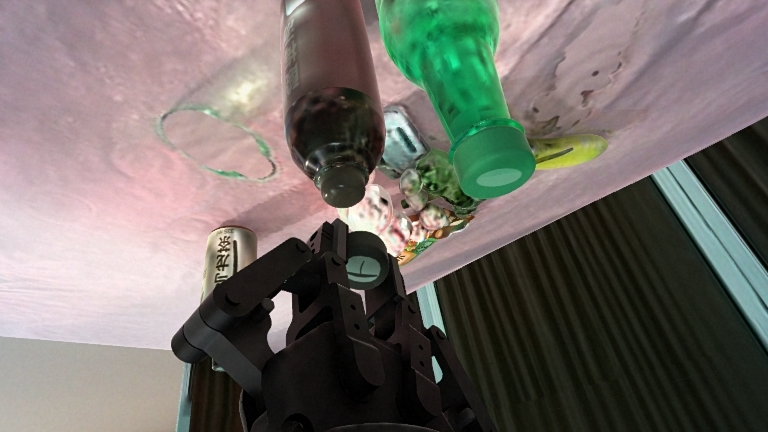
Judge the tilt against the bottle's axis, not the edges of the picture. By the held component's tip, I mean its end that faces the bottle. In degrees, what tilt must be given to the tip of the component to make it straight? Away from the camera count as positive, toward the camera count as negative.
-27°
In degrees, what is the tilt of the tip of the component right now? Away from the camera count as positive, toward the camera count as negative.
+27°
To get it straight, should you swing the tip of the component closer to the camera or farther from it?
closer
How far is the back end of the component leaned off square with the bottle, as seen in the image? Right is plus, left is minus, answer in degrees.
-3°
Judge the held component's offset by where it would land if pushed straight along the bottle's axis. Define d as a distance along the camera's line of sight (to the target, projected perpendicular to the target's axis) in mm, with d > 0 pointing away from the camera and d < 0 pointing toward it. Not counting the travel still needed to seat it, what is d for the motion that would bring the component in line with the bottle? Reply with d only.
-5
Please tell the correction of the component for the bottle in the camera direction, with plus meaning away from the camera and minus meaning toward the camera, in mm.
-5 mm
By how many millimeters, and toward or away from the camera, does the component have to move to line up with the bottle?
5 mm toward the camera.
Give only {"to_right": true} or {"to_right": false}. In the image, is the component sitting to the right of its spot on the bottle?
{"to_right": true}
